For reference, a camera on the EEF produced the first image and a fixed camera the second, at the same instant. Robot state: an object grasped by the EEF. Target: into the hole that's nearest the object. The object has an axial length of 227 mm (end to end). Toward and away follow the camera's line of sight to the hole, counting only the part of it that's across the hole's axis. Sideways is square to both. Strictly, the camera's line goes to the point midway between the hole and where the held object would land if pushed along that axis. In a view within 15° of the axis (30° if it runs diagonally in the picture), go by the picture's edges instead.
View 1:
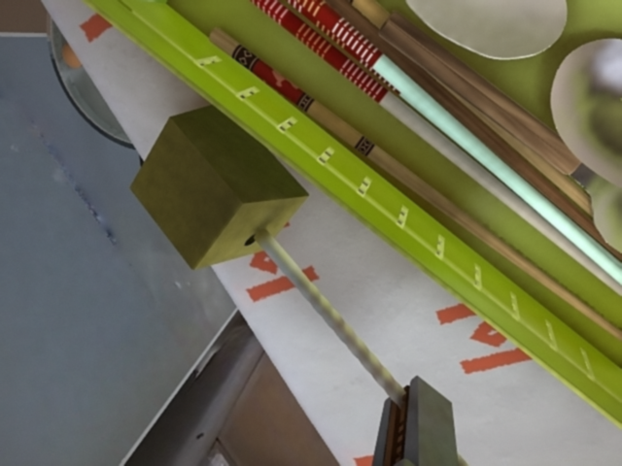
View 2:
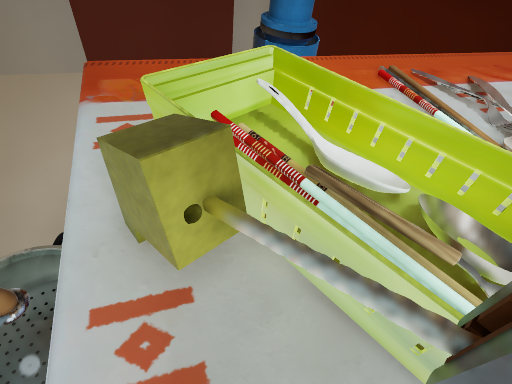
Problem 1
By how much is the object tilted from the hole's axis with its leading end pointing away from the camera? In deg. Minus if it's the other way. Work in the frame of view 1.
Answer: 0
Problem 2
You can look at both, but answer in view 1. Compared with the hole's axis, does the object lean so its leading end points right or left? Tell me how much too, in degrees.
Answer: 0°
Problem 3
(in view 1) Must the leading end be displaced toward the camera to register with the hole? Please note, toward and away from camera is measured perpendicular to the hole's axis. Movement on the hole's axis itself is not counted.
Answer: no
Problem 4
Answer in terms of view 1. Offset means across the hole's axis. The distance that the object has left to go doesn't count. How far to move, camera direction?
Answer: 5 mm away from the camera.
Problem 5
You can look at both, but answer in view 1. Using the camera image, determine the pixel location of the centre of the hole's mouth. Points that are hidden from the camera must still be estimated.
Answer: [251, 239]
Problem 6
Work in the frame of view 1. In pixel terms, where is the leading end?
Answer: [259, 232]
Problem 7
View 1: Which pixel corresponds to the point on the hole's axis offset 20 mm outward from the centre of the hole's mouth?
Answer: [282, 277]
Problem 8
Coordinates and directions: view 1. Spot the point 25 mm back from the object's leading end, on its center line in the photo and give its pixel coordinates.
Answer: [299, 280]
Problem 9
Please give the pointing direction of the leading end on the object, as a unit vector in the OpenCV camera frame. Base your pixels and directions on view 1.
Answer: [-0.64, -0.72, 0.25]
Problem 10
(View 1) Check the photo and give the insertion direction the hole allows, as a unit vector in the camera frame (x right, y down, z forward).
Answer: [-0.64, -0.72, 0.26]
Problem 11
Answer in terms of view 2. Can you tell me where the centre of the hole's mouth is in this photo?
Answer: [192, 214]
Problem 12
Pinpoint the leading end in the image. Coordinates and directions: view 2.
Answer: [207, 202]
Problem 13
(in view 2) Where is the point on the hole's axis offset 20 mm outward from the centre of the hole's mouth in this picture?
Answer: [226, 235]
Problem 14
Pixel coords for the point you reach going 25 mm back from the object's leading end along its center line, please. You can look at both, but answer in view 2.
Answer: [253, 228]
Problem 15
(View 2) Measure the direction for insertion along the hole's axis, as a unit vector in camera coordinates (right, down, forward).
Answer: [-0.67, -0.28, 0.69]
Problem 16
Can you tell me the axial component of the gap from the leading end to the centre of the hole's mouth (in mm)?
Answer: 1
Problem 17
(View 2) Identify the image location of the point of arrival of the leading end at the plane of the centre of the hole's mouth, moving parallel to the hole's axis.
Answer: [205, 201]
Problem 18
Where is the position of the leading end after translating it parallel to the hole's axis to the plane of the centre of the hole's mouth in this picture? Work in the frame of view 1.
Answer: [256, 230]
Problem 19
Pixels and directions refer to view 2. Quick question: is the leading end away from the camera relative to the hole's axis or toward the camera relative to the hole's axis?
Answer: away
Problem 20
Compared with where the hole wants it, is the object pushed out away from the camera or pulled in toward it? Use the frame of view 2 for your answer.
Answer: Pushed out
